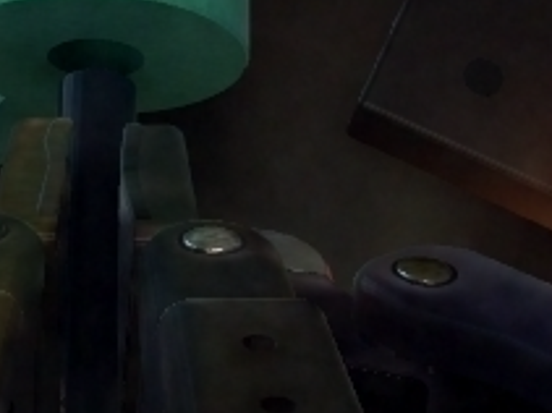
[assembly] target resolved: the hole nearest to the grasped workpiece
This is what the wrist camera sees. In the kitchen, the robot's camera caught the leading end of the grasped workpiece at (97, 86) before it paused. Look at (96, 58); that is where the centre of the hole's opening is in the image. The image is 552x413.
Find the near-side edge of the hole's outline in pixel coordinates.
(97, 38)

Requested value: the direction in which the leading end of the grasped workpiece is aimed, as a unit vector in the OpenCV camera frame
[0.02, -0.85, 0.52]

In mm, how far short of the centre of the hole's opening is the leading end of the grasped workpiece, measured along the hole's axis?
2.8 mm

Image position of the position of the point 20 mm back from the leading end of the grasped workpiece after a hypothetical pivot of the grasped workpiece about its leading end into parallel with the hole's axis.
(90, 240)

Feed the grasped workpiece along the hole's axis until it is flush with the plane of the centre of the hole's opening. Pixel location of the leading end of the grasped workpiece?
(98, 65)

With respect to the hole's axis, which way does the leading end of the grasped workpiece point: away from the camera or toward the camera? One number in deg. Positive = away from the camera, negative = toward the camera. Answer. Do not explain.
6

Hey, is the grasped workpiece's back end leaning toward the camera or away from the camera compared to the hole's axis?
toward

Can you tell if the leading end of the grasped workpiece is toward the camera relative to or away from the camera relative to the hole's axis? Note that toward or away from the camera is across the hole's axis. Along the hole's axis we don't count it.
away

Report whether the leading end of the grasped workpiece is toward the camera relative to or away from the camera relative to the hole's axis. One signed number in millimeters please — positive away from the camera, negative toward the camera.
2.1
